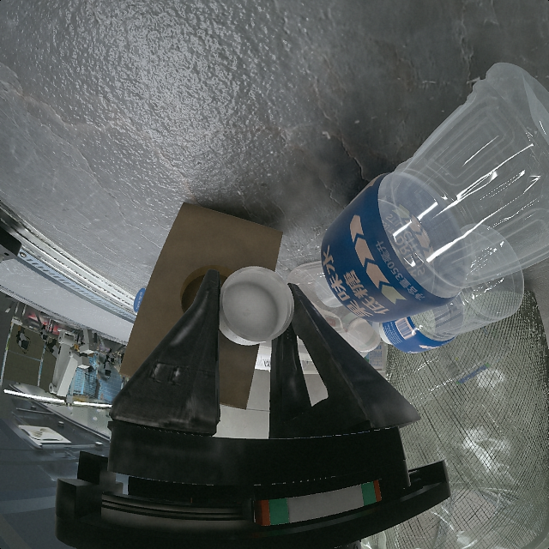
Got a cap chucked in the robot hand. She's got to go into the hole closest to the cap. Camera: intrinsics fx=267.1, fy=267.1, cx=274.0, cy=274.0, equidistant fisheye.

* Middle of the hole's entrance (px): x=214, y=297
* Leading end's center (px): x=246, y=313
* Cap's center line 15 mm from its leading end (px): x=254, y=305
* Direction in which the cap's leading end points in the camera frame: [-0.31, 0.33, 0.89]
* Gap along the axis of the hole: 14 mm
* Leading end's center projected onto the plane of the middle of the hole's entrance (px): x=241, y=320
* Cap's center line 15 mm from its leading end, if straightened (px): x=253, y=303
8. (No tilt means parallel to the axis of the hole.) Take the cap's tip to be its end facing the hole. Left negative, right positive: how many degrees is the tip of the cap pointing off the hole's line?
-3.1°
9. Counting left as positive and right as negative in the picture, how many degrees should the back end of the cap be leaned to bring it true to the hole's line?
3.1°
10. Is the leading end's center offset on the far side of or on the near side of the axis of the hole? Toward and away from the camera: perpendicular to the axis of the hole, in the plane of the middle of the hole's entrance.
Near side
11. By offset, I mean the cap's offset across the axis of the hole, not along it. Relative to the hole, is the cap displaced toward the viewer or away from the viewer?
Toward the viewer
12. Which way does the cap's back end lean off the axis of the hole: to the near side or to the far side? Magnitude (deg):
1.9 deg to the near side
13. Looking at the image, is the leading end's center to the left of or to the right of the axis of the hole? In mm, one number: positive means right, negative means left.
17
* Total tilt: 3.6 deg
